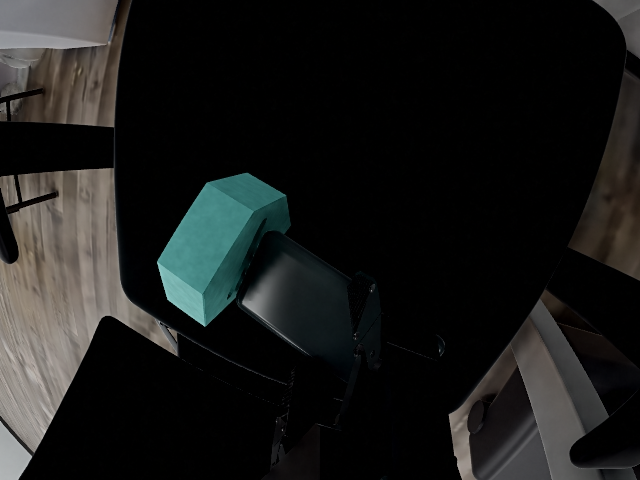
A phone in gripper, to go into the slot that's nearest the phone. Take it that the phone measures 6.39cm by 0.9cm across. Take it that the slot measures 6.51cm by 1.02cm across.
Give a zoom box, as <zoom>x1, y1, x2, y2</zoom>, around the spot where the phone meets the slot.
<zoom>220, 160, 410, 350</zoom>
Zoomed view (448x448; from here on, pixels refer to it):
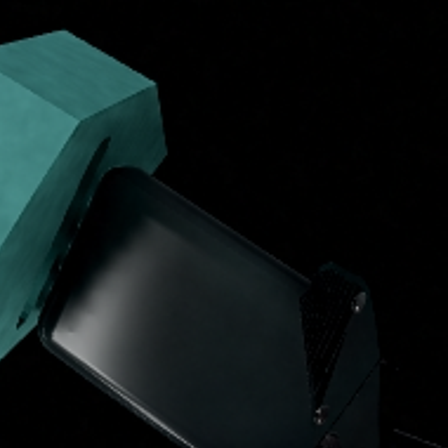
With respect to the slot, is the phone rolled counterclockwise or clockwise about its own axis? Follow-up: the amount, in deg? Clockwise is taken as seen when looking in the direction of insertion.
0 deg
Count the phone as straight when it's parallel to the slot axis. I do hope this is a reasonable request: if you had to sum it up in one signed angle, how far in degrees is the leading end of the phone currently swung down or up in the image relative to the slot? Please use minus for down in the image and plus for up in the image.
+3°
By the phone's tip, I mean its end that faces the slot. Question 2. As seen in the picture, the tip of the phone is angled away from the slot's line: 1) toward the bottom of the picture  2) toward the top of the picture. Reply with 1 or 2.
2
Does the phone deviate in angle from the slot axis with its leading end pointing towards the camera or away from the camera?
Away
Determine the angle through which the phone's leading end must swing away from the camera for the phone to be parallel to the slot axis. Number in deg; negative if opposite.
-7
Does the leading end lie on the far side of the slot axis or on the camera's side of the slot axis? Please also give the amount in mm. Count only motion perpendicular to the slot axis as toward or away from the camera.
Can't tell exactly from this view: somewhere between 0 mm and 13 mm to the far side. I'd look again from closer, or from another side.
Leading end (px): (69, 249)
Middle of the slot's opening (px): (59, 239)
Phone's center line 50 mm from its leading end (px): (218, 354)
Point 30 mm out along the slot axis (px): (154, 298)
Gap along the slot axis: 2 mm
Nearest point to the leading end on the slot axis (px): (67, 243)
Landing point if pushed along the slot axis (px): (62, 245)
